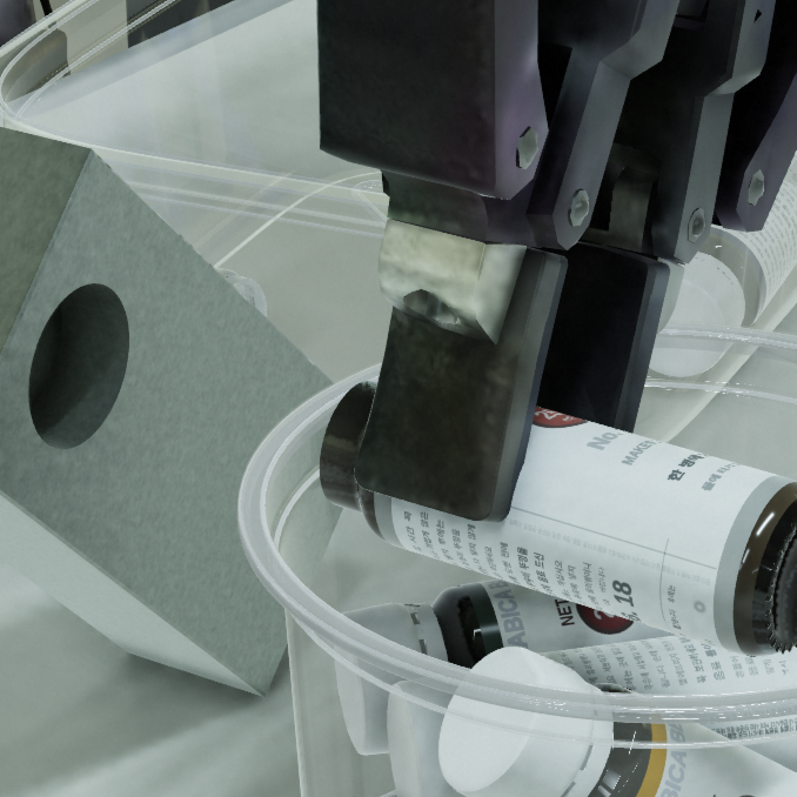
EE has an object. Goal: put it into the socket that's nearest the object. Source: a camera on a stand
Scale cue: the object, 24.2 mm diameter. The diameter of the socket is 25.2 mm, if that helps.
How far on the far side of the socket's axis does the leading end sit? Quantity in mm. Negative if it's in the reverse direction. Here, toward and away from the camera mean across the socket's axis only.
-0.5
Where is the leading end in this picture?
x=354, y=443
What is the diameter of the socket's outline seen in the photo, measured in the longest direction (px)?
170 px
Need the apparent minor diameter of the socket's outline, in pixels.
93 px
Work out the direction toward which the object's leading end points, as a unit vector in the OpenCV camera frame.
[-0.82, -0.23, 0.53]
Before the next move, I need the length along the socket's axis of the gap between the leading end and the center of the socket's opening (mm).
48.4 mm
